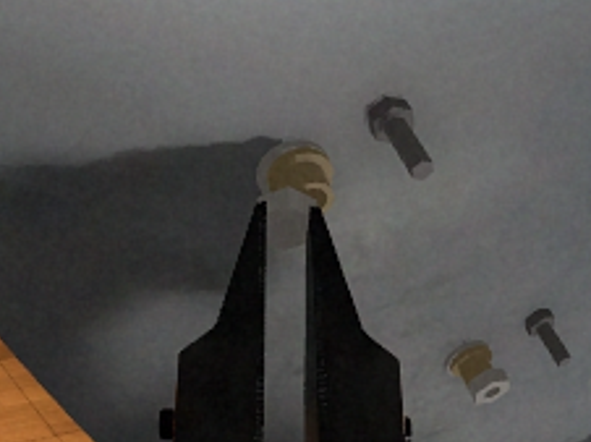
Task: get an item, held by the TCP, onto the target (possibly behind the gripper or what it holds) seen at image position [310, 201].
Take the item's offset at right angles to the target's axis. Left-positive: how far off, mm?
5.1 mm
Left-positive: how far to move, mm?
-5.1 mm
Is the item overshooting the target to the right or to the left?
left
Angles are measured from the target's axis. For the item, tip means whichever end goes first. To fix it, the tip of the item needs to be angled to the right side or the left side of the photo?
It needs to be angled to the left side.
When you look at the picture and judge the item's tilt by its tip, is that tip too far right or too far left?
The tip is too far right.
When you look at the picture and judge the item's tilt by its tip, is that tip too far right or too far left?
The tip is too far right.
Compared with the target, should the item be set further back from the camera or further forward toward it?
Further back
